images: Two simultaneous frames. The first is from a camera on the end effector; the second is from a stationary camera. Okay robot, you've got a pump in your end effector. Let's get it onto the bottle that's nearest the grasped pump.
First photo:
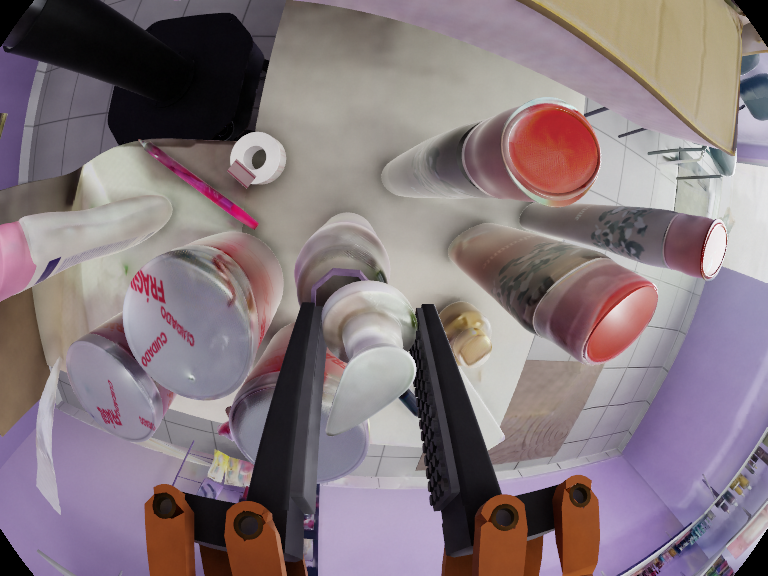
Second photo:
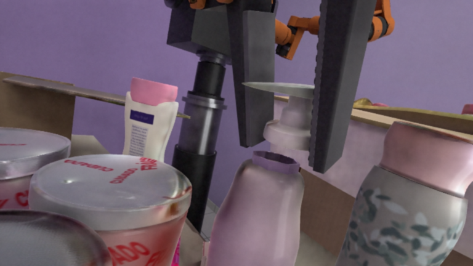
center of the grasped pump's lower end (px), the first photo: [367, 320]
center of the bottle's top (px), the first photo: [343, 304]
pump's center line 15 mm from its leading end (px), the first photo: [370, 348]
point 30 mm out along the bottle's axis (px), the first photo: [342, 341]
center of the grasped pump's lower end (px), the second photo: [292, 140]
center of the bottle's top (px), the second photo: [276, 156]
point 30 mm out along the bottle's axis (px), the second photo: [289, 102]
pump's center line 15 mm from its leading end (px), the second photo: [297, 112]
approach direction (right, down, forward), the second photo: [-0.21, 0.97, 0.14]
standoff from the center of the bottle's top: 11.6 mm
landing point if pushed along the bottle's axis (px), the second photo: [287, 161]
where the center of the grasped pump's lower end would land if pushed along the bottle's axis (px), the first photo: [365, 307]
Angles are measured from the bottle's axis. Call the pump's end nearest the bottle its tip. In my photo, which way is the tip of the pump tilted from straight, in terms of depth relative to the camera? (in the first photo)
Toward the camera
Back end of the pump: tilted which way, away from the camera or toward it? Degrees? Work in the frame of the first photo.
Away from the camera, 11°
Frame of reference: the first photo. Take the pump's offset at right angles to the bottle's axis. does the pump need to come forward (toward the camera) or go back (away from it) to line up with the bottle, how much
forward, 1.9 mm
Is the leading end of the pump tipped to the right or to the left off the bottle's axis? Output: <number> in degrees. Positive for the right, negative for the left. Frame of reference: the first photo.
0
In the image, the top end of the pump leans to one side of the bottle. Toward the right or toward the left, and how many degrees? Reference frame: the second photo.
Toward the left, 5°
